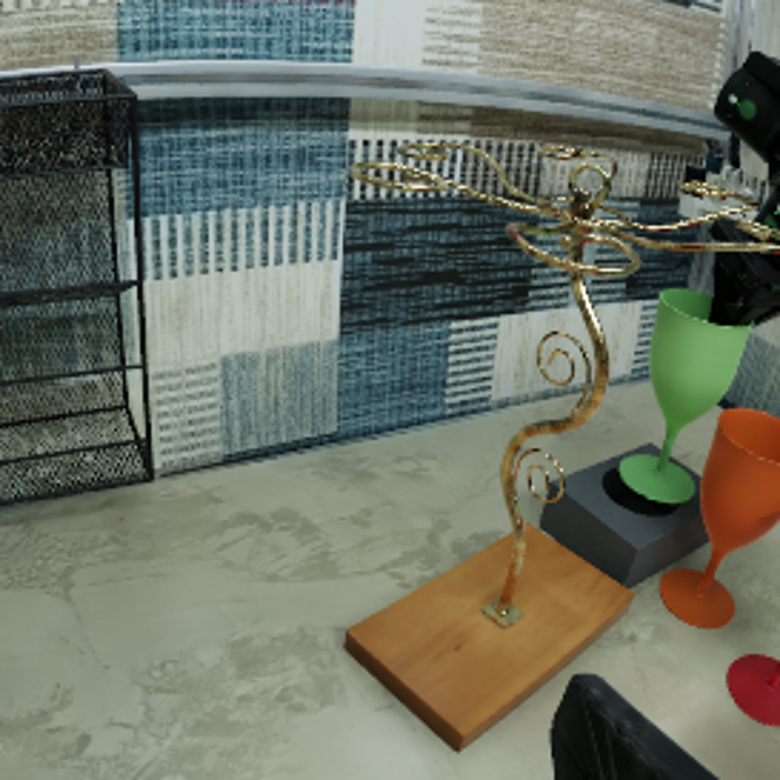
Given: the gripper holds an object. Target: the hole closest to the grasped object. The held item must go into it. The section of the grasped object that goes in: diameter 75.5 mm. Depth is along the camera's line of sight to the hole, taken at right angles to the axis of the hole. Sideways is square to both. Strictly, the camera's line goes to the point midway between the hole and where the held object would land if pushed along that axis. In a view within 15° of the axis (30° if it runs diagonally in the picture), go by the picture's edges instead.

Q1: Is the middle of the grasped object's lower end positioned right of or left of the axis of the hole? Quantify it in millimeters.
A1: Can't tell exactly from this view: somewhere between 8.0 mm right and 19.0 mm right. A closer look or another angle would help.
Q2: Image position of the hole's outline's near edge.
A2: [633, 512]
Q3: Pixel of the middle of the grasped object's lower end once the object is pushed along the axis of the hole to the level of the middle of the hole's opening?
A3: [653, 490]
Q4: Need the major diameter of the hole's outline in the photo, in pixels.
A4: 82
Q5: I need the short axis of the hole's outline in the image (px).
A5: 44
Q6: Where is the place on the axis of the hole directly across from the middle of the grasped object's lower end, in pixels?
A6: [644, 479]
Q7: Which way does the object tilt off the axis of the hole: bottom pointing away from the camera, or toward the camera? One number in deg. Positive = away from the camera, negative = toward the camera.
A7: -1
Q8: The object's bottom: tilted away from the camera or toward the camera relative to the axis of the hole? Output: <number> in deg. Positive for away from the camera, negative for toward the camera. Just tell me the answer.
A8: -1
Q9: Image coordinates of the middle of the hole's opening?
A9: [641, 490]
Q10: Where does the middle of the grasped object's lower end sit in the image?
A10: [657, 479]
